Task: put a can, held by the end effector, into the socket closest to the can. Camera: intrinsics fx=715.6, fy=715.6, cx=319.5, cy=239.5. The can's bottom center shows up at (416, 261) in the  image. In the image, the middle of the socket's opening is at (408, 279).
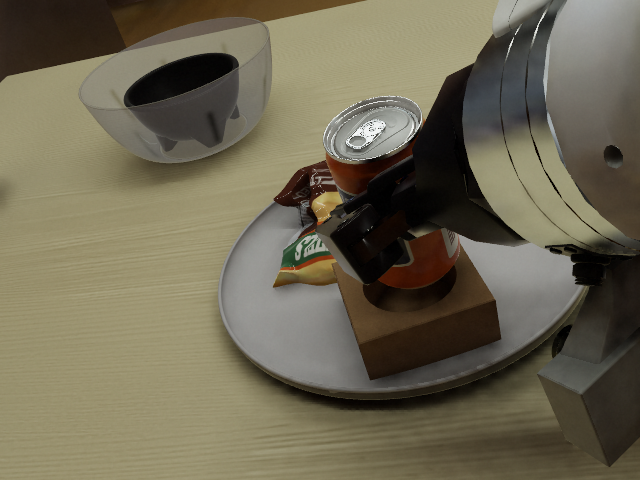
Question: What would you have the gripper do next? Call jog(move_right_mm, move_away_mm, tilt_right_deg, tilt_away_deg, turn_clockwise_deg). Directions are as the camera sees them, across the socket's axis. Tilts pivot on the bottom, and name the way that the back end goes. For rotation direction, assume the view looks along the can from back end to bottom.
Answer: jog(-7.0, -8.1, 4, 7, 0)

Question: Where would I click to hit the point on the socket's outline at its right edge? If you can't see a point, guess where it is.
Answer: (455, 268)

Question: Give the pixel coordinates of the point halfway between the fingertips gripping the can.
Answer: (381, 191)

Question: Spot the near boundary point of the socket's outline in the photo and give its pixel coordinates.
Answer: (415, 310)

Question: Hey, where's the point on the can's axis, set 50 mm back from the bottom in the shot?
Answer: (397, 202)

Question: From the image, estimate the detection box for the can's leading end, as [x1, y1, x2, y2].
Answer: [379, 233, 454, 290]

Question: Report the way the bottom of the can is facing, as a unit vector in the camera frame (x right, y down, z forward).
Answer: [0.31, 0.69, 0.66]

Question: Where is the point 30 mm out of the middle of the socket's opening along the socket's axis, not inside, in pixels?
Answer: (399, 241)

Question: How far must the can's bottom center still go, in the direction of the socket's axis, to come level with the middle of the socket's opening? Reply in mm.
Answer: 6.2 mm

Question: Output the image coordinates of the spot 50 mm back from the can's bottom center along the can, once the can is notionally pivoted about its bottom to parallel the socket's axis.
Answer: (401, 195)

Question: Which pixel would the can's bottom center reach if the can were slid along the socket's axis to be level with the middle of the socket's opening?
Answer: (418, 268)

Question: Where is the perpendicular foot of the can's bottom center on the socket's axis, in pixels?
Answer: (407, 271)

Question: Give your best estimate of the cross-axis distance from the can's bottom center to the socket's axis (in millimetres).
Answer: 10.7 mm
